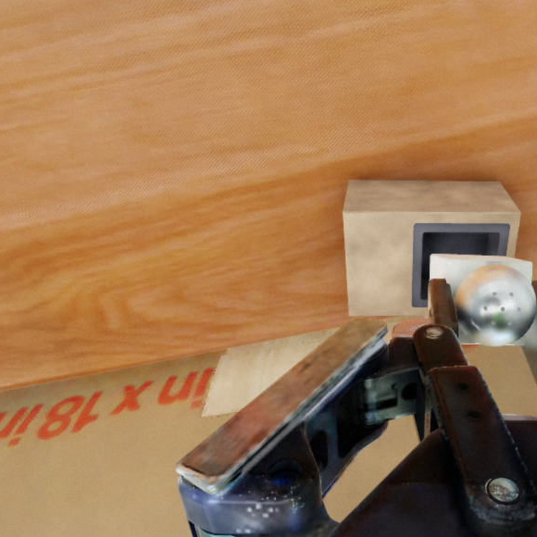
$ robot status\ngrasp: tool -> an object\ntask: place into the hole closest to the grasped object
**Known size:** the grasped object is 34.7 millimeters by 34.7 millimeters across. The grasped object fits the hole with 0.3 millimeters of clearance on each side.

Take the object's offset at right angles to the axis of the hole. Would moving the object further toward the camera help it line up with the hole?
Yes

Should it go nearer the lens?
Yes

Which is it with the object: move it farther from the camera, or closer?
Move it closer to the camera, 6.9 mm.

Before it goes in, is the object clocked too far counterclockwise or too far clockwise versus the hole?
clockwise

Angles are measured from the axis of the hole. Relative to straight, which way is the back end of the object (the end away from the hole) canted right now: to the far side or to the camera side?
Camera side
